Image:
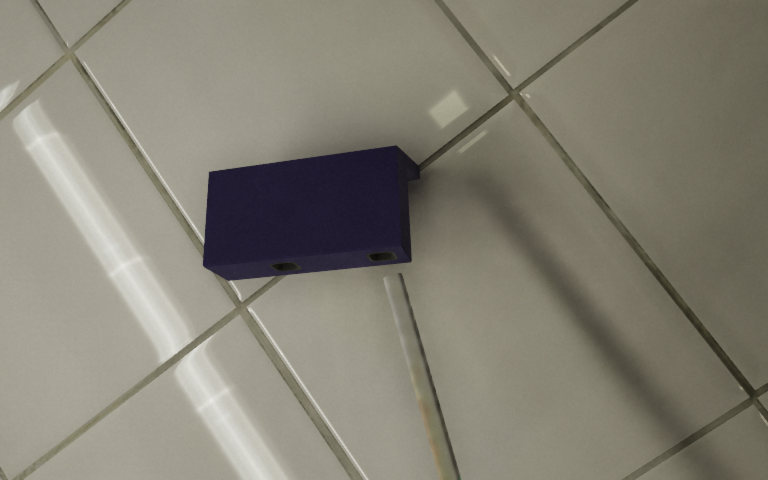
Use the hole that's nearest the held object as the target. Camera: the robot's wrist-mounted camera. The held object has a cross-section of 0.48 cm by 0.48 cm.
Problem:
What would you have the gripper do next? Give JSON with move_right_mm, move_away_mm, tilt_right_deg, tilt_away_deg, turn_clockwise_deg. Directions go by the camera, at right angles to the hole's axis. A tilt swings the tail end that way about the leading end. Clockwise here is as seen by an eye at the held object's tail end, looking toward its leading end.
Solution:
{"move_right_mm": -2.6, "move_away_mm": -1.9, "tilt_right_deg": -13, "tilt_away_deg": 5, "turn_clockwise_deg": -2}

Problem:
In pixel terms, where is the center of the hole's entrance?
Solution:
[381, 256]

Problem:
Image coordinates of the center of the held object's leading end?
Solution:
[393, 277]

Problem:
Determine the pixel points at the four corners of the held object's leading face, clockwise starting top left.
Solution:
[382, 277], [400, 271], [403, 278], [385, 283]

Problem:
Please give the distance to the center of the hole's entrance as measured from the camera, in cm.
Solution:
15.5 cm

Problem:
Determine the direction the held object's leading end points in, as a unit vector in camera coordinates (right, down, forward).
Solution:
[-0.25, -0.88, 0.41]

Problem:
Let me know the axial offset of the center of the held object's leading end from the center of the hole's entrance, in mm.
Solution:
5.1 mm

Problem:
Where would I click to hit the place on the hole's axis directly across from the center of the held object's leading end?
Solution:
[382, 276]
